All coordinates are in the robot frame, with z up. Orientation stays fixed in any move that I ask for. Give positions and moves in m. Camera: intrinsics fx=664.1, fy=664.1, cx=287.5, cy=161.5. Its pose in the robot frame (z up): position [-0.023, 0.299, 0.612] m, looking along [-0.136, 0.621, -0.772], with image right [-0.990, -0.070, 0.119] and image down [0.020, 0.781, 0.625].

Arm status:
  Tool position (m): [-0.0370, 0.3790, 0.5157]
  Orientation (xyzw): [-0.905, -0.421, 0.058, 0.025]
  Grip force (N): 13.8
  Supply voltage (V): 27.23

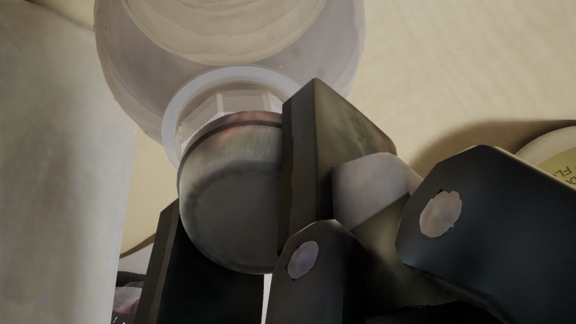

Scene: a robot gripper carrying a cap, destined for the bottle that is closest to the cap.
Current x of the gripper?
-0.0370
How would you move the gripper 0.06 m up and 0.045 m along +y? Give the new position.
[-0.0370, 0.4240, 0.5757]
